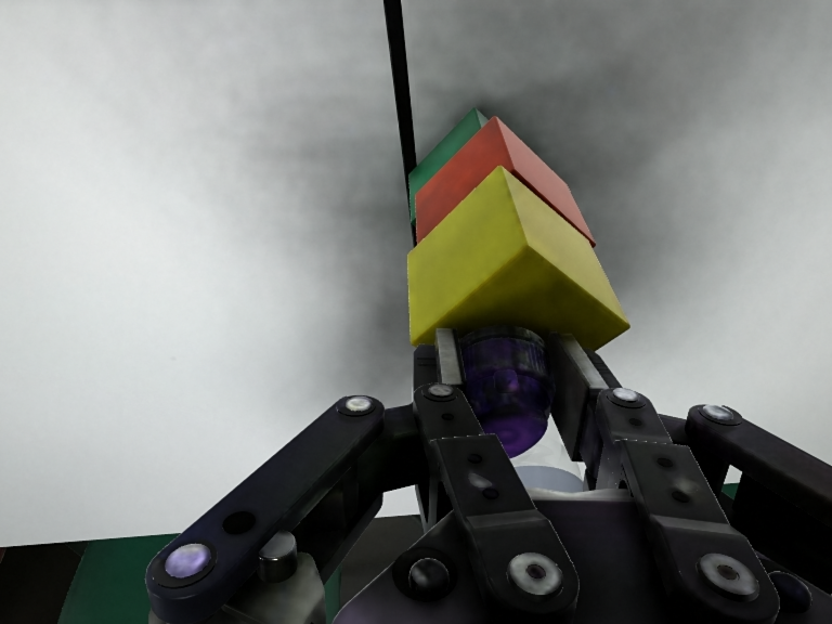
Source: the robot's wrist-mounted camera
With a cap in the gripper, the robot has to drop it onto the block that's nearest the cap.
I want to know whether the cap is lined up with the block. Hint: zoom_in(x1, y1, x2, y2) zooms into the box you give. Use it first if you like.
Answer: zoom_in(310, 100, 820, 610)
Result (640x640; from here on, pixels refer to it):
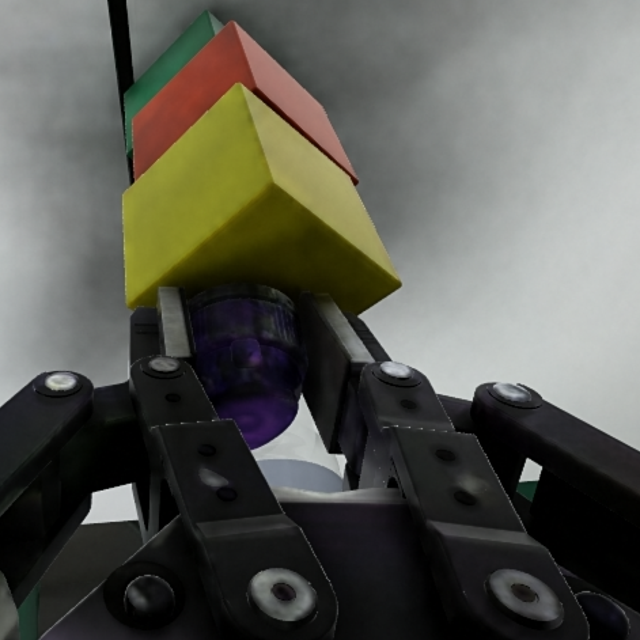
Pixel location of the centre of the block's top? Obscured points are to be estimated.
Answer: (264, 297)
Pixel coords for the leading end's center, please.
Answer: (236, 325)
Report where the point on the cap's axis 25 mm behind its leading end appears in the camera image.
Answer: (246, 408)
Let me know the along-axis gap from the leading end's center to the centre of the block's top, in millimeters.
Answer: 2.0 mm
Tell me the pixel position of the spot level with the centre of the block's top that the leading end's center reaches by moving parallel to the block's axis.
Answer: (235, 320)
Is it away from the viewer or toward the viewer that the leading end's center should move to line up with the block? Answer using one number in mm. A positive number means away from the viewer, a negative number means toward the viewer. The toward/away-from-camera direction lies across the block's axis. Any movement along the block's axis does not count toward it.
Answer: -5.9
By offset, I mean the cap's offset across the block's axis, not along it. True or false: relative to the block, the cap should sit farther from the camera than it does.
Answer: False
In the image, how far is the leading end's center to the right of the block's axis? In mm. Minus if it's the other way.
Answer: -8.4
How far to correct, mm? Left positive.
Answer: -8.4 mm
